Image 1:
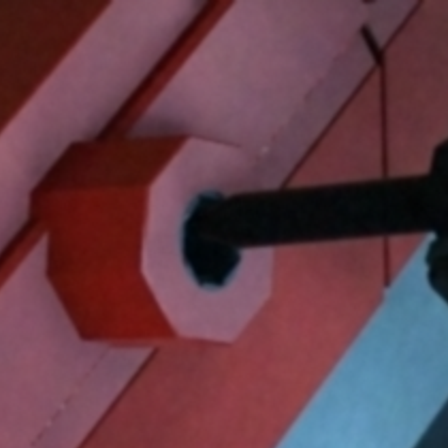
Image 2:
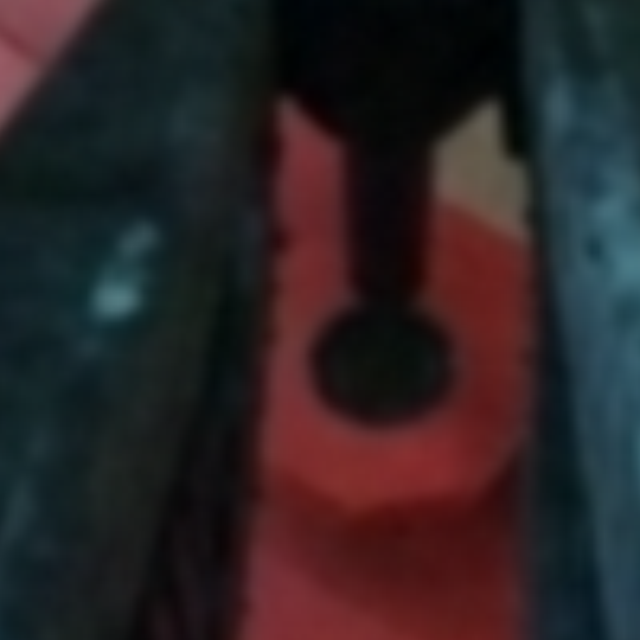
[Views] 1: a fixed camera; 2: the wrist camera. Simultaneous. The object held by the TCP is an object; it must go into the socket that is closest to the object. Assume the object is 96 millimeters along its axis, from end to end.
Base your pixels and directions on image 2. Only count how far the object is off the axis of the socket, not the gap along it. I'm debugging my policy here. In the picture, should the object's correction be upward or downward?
Downward
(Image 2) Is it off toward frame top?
Yes
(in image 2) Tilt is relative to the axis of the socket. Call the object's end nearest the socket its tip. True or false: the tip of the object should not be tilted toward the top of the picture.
False
